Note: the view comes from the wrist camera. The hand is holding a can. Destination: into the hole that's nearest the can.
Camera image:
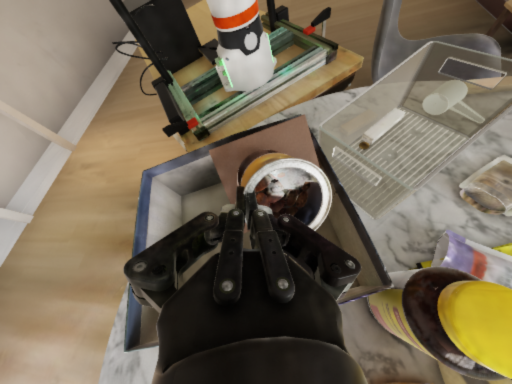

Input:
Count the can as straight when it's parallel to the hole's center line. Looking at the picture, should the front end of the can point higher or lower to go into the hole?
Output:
lower
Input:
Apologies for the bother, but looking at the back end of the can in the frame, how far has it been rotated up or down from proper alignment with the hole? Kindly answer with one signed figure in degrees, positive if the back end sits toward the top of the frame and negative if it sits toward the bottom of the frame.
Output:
-6°
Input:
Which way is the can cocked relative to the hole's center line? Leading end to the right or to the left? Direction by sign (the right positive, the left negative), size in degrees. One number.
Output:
-5
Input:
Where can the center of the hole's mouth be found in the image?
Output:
(266, 179)
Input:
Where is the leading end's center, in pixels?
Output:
(274, 186)
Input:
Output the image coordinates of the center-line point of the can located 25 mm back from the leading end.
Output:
(279, 192)
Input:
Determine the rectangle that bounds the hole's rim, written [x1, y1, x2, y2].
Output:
[237, 149, 296, 208]
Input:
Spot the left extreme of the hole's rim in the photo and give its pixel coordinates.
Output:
(236, 179)
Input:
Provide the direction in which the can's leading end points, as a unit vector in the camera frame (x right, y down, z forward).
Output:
[-0.14, -0.31, 0.94]
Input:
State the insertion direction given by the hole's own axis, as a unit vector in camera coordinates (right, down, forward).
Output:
[-0.06, -0.21, 0.98]
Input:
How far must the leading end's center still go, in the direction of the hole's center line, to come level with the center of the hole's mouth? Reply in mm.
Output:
Hard to tell from nearly end-on: roughly 29 to 56 mm. A look from the side would help.
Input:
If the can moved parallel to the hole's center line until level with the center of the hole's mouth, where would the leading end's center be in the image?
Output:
(270, 182)
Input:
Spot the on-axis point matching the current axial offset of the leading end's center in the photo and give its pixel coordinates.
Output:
(270, 183)
